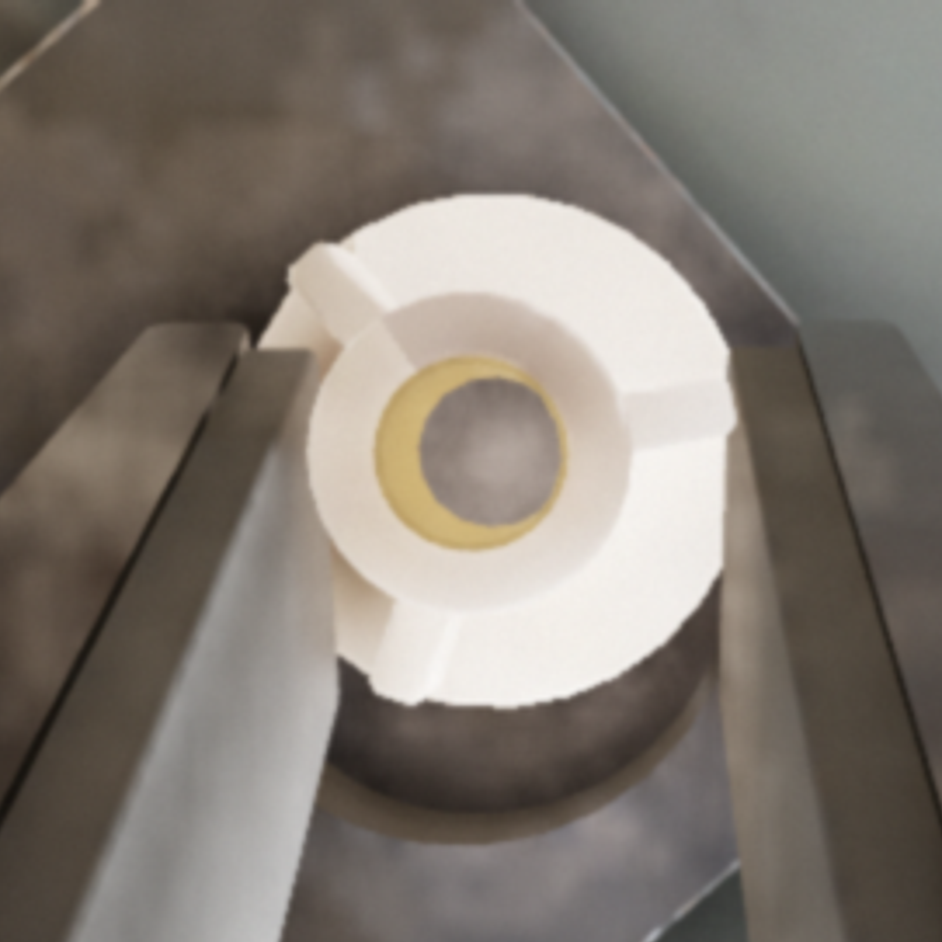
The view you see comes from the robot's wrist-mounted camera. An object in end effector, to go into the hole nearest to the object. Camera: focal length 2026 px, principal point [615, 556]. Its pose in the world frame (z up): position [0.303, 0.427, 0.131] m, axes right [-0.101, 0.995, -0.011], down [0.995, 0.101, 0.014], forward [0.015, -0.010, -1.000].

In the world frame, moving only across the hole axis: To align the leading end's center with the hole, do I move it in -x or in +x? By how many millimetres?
+x, 5.6 mm
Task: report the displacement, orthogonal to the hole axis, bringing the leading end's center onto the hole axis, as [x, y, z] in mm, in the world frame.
[5.6, -1.4, 0.0]
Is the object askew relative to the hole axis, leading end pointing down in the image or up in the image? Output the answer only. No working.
up
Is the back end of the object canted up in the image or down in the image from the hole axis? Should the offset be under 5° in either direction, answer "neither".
neither
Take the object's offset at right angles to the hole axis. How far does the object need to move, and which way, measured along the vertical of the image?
5.5 mm toward the bottom
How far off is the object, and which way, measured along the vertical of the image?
5.5 mm toward the top
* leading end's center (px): [495, 451]
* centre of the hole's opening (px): [461, 565]
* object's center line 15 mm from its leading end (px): [475, 453]
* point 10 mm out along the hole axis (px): [441, 569]
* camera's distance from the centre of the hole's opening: 10.0 cm
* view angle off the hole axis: 5°
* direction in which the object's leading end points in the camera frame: [0.00, -0.06, 1.00]
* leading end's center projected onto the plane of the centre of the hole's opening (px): [500, 454]
